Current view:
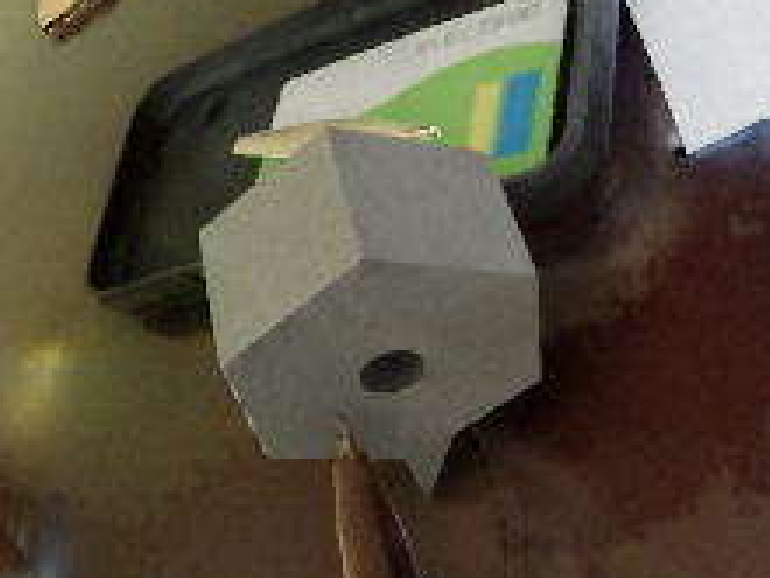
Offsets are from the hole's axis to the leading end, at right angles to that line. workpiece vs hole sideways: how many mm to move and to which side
9.3 mm, right
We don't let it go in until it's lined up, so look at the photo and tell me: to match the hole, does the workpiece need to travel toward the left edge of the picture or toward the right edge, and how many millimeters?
Toward the right edge, 9.3 mm
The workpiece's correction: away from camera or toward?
Toward the camera.
